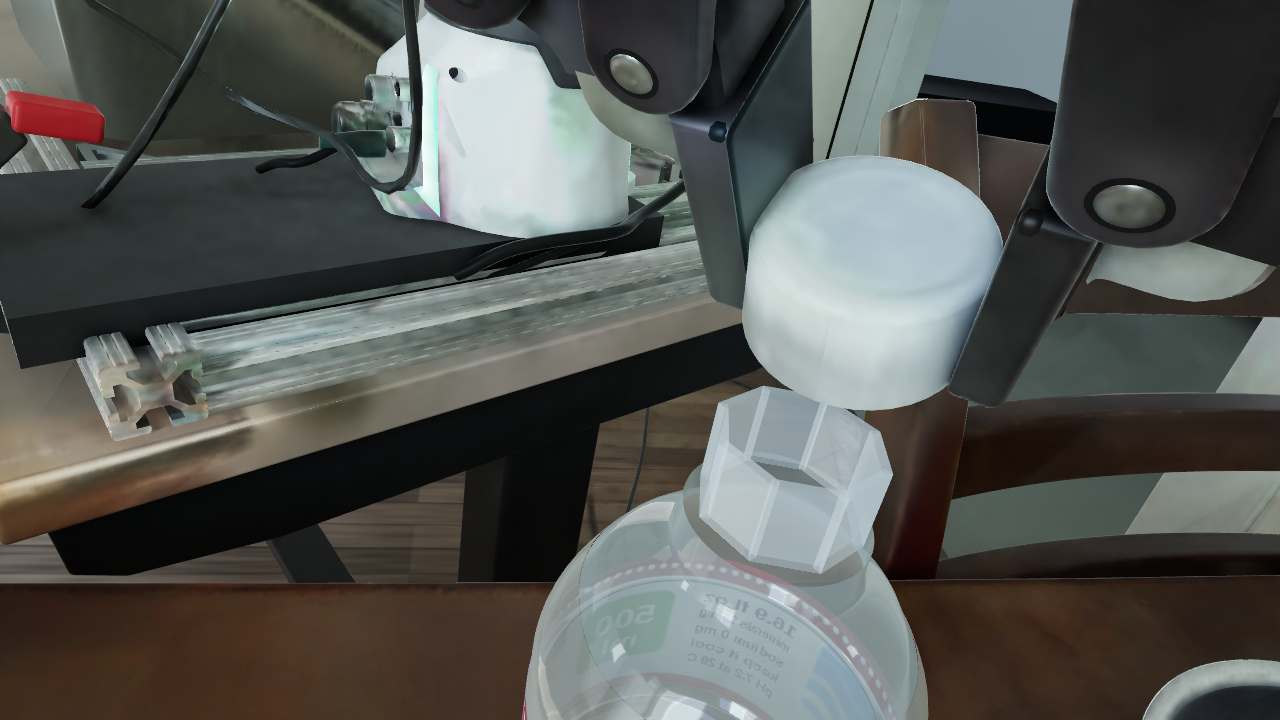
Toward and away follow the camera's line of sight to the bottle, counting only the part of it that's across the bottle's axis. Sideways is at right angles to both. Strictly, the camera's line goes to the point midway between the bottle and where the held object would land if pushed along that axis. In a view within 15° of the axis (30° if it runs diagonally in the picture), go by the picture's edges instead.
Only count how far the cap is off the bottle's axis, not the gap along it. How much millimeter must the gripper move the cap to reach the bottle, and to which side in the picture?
1 mm to the left

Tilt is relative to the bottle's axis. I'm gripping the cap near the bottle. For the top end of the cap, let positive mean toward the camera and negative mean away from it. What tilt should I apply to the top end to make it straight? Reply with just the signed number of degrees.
-23.0

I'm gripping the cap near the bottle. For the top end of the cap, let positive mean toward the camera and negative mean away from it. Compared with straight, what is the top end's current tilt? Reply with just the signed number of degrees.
23.0

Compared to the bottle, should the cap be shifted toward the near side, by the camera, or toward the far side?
Toward the near side, 9 mm.

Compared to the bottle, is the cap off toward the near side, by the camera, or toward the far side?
Toward the far side, 9 mm.

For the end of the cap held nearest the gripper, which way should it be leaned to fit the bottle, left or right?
right

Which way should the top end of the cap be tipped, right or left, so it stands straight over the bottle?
It should be tipped right.
